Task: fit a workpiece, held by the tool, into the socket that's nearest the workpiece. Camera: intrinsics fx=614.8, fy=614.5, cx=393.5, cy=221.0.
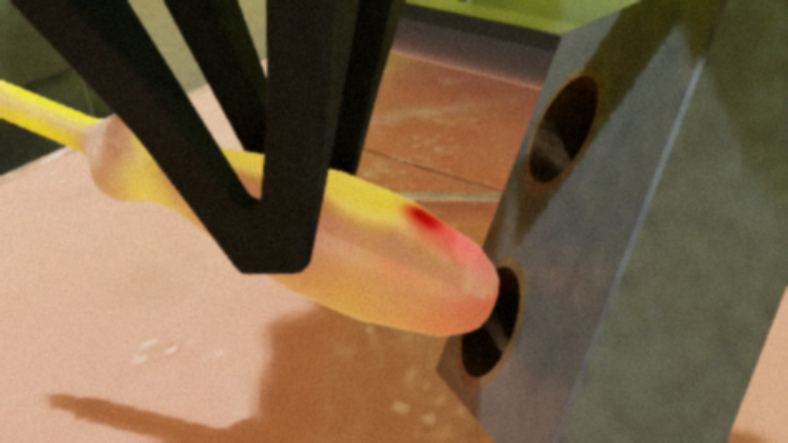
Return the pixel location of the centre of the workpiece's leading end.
(494, 305)
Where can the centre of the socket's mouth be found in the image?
(488, 321)
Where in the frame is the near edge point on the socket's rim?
(513, 330)
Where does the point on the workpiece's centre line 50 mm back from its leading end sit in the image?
(278, 215)
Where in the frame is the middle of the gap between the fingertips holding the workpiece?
(297, 246)
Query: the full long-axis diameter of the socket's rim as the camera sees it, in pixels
115 px
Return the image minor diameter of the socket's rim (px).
49 px
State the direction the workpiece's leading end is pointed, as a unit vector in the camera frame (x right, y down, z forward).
[0.92, 0.38, -0.06]
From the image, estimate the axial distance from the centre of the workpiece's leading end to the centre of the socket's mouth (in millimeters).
1.0 mm
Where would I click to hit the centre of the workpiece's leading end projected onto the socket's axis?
(484, 319)
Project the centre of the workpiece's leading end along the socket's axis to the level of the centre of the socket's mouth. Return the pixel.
(498, 306)
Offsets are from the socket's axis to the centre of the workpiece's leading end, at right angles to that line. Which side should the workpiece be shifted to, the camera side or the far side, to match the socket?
The far side, 2.4 mm.
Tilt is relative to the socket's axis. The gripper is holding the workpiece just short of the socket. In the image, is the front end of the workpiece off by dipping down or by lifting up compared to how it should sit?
down
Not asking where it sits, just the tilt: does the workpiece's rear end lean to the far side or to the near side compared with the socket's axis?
Far side
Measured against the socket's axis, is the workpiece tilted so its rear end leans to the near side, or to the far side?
Far side
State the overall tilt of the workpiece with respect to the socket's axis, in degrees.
17°
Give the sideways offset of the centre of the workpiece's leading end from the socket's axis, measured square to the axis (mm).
4.3 mm
